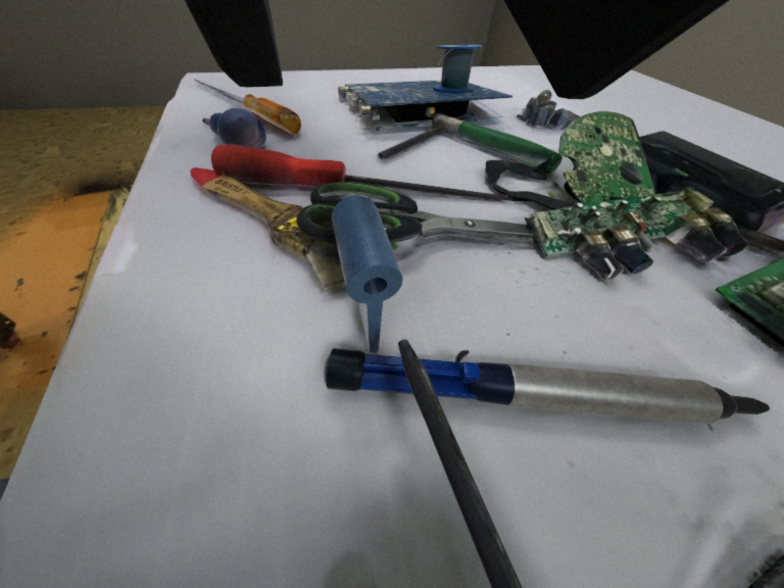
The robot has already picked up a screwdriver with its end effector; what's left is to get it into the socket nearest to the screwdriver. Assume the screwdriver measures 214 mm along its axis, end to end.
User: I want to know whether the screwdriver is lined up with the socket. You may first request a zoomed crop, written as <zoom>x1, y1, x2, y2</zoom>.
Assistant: <zoom>270, 240, 480, 450</zoom>
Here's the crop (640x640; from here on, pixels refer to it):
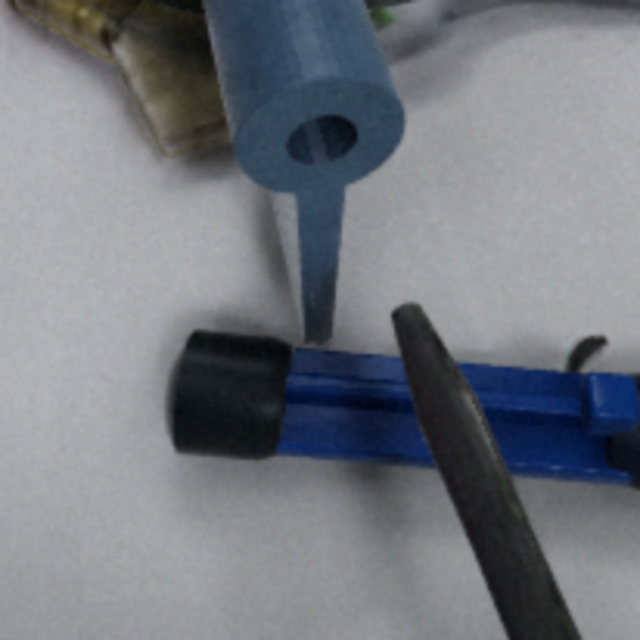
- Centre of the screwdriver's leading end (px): x=404, y=308
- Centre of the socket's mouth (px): x=322, y=140
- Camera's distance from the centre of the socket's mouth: 9.6 cm
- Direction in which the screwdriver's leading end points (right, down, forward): [-0.33, -0.76, 0.56]

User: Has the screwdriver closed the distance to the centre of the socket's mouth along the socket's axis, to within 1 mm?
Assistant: No
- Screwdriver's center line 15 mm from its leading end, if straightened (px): x=446, y=439
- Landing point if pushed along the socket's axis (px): x=363, y=179

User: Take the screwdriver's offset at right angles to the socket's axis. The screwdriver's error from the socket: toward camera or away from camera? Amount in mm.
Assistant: Away from camera, 9.4 mm.

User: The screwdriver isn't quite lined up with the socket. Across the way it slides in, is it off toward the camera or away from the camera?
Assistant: away

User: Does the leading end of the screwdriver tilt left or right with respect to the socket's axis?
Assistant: Left

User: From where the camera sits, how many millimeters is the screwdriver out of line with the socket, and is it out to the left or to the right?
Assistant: 3.2 mm, to the right
